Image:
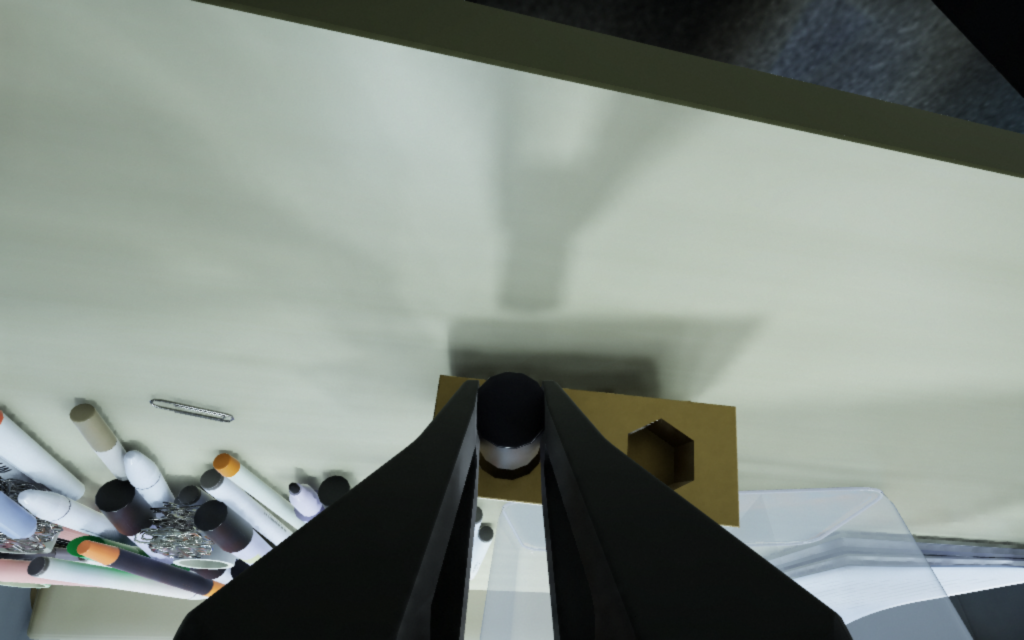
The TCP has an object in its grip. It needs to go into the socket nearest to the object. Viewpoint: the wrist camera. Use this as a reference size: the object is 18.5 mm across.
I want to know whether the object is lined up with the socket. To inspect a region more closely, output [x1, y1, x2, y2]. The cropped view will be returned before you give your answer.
[450, 350, 600, 500]
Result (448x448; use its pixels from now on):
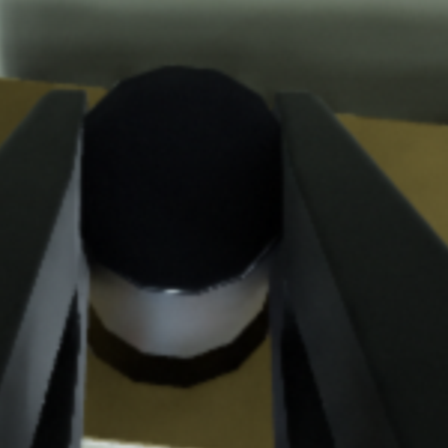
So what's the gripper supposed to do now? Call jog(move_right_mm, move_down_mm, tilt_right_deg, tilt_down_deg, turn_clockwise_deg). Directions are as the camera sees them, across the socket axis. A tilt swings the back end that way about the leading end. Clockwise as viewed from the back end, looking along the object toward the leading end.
jog(-0.3, 0.0, -1, 0, 0)
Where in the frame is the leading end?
(176,257)
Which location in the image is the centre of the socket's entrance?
(174,267)
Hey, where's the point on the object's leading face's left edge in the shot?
(78,256)
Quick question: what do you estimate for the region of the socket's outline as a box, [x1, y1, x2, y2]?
[59, 154, 289, 386]
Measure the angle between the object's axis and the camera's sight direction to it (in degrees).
7°
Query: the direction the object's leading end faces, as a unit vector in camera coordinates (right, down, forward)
[-0.01, 0.33, 0.94]
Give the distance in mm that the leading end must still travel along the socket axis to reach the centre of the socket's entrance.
Hard to tell when looking along the axis: about 6 to 23 mm. A look from the side would settle it.
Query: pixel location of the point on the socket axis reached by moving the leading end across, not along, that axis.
(173,257)
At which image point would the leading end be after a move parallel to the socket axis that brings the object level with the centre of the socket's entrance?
(177,267)
